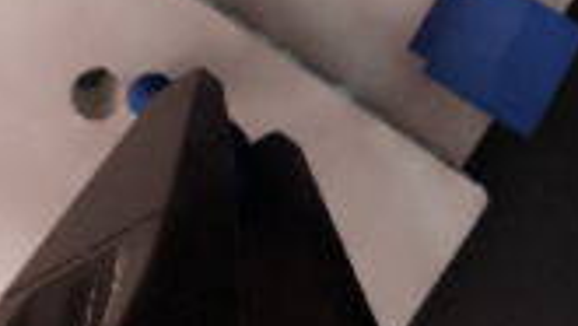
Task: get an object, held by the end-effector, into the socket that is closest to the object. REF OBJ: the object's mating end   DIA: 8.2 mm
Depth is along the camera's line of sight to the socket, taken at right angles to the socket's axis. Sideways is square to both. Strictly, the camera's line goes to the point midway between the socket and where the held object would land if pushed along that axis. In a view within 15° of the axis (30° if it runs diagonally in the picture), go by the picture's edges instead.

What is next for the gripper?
Tilt the object's rear end 4 degrees left, pivoting on its leading end. Move the object 8 mm left and 4 mm closer to the camera. Then guide it straight in.
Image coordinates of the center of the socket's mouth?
x=97, y=94
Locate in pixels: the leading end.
x=149, y=94
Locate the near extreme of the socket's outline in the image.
x=85, y=71
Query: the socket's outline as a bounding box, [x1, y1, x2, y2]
[71, 68, 123, 120]
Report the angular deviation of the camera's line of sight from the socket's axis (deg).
24 degrees
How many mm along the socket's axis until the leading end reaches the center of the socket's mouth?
2 mm
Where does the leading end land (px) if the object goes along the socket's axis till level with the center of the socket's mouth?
x=147, y=91
